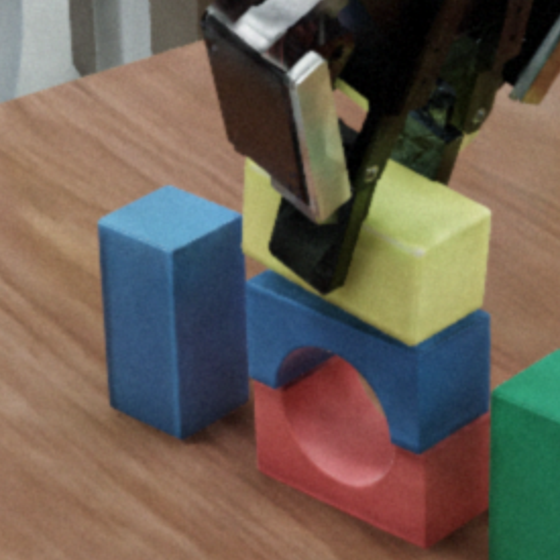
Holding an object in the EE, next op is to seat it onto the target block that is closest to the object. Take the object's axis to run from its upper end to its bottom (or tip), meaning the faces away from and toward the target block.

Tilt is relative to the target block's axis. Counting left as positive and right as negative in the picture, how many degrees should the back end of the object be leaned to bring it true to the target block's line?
4°
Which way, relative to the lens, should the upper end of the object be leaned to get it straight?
Away from the lens
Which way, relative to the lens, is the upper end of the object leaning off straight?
Toward the lens
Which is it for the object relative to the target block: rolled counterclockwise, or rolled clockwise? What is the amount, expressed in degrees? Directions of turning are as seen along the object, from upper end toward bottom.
0°
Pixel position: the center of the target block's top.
(366, 296)
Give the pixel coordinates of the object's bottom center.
(360, 280)
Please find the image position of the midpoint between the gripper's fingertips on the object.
(349, 248)
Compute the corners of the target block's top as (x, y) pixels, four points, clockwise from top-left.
(241, 280), (318, 239), (493, 312), (418, 357)
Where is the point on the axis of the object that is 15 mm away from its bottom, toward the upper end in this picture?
(364, 231)
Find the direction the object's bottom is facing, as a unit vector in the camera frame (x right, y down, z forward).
[-0.06, 0.81, 0.59]
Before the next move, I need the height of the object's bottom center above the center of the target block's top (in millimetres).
4 mm
